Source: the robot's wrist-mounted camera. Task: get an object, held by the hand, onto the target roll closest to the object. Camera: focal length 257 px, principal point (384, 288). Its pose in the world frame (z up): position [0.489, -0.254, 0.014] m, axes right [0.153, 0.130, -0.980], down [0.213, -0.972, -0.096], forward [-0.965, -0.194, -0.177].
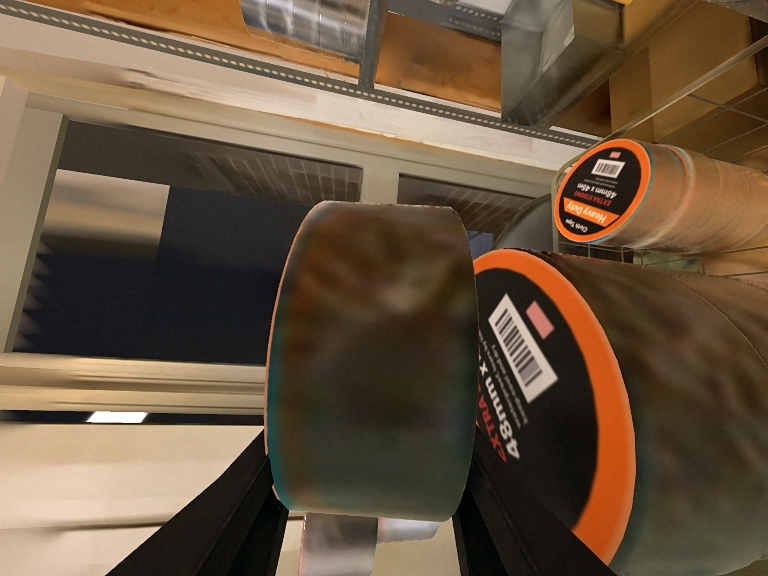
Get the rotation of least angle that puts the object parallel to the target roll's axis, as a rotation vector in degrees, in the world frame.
[-4, 11, 0]
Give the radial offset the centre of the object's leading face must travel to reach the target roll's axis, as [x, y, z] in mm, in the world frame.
[11.1, -11.7, 0.0]
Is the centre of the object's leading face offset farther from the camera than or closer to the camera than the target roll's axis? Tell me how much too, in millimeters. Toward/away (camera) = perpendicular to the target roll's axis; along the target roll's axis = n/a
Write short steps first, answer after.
Leading end at (434, 346), target roll at (482, 383)
Gap along the axis ≈ 21.5 mm
Pushed straight on, it lands at (475, 349)
Its miss has a component of 5.1 px farther from the camera
Scale that way ≈ 1.14 px/mm
Offset = 5.1 / 1.14 = 4.5 mm
Answer: 4.5 mm farther
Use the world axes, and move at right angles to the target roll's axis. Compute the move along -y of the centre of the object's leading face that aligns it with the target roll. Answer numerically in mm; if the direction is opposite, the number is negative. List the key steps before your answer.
Move down in the image ≈ 15.5 mm, along [0.46, -0.89, 0.00]
Move farther from the camera ≈ -4.4 mm, along [-0.89, -0.46, 0.00]
y: 15.5 × -0.89 + -4.4 × -0.46 = -11.8 mm
Answer: 11.8
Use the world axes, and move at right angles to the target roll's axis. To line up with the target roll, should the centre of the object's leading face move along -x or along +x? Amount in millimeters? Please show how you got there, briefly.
Move down in the image ≈ 15.5 mm, along [0.46, -0.89, 0.00]
Move farther from the camera ≈ -4.4 mm, along [-0.89, -0.46, 0.00]
x: 15.5 × 0.46 + -4.4 × -0.89 = 11.0 mm
Answer: 11.0 mm +x
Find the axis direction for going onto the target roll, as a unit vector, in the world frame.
[0.00, 0.00, -1.00]
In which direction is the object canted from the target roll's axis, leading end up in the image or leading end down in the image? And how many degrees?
1° down
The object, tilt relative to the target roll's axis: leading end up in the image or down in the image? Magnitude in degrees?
1° down
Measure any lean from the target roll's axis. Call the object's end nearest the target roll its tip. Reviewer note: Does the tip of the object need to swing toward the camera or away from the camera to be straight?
The tip needs to swing 11° away from the camera.
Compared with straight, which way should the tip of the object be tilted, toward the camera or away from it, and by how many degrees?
Away from the camera, 11°
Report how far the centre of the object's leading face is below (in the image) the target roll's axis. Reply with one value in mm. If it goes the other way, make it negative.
-15.5
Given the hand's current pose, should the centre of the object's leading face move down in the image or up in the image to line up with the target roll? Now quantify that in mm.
15.5 mm down
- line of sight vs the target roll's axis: 59°
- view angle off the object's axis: 80°
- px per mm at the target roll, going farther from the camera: 1.2
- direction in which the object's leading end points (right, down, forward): [1.00, 0.06, -0.02]
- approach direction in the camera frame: [0.98, 0.10, 0.18]
